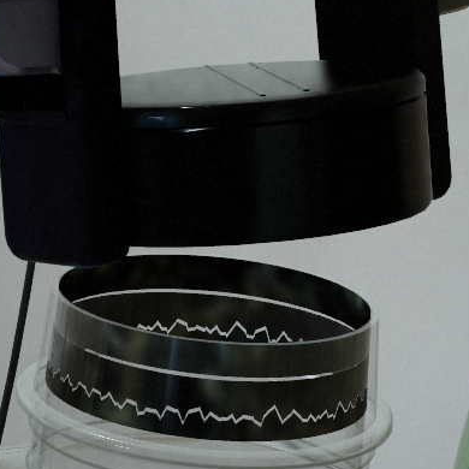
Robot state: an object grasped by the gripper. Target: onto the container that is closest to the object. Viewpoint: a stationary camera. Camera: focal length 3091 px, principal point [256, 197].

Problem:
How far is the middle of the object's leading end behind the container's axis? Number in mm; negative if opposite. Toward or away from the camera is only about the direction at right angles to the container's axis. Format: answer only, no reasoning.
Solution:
-2.8
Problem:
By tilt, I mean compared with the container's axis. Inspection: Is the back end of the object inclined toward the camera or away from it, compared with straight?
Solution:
The back end is inclined 5° away from the camera.
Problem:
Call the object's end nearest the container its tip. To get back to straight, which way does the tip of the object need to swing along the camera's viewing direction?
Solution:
Away from the camera
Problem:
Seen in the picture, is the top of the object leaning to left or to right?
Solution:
left
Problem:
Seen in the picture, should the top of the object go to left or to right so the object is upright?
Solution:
right
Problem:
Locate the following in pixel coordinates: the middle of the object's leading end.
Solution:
[243, 214]
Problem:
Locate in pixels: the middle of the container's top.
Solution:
[215, 296]
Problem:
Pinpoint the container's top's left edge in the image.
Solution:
[49, 280]
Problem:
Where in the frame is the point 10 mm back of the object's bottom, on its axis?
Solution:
[239, 146]
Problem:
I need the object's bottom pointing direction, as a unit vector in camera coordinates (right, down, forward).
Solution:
[0.07, 0.99, 0.15]
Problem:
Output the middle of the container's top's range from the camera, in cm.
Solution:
45.3 cm
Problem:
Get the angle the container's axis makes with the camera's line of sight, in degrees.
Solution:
75
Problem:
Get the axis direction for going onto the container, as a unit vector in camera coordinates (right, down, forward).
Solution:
[-0.10, 0.97, 0.23]
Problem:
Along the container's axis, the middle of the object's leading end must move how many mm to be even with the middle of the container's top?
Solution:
13.3 mm
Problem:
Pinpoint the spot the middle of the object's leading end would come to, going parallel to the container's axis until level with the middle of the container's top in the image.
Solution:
[235, 303]
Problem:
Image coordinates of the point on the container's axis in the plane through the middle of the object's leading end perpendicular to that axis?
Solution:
[223, 208]
